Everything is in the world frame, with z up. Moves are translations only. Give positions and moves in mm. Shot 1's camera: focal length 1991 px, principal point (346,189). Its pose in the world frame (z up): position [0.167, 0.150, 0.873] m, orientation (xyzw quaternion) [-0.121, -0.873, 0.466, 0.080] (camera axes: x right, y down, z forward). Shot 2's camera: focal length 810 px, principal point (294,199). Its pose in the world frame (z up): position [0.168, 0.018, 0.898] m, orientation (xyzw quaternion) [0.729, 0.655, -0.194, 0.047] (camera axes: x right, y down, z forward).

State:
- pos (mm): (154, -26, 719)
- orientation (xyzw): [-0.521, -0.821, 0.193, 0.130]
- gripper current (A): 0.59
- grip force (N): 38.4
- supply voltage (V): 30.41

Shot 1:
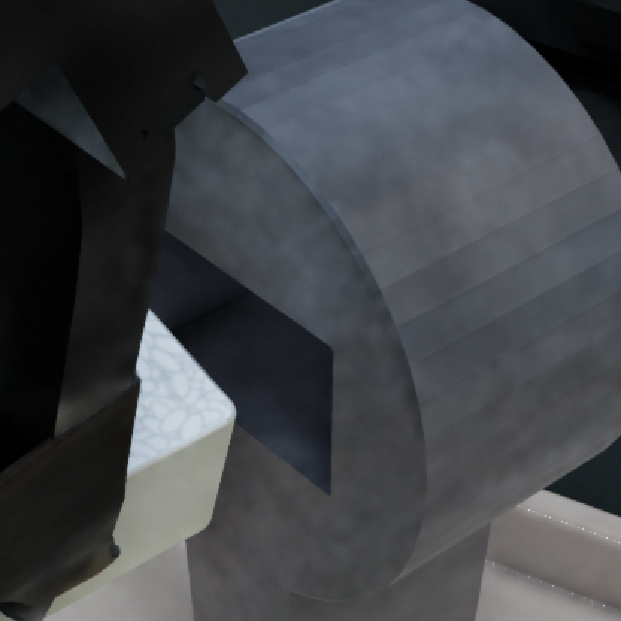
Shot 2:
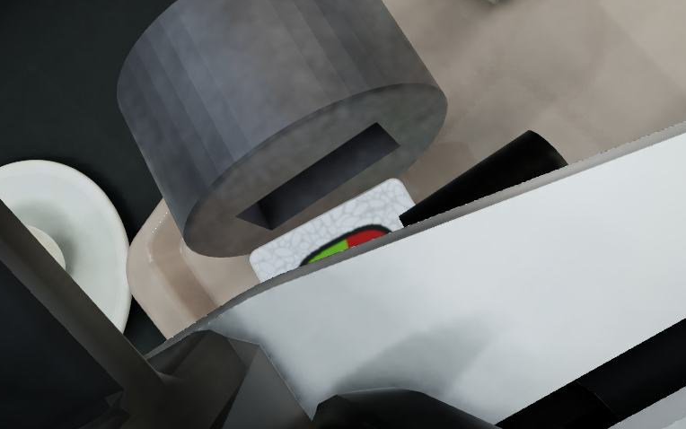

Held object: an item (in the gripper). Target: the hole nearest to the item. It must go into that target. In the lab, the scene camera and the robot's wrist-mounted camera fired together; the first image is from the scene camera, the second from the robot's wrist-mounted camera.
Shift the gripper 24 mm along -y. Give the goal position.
(154, -50, 719)
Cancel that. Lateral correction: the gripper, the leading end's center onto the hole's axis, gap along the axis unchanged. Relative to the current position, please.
(-2, 4, -1)
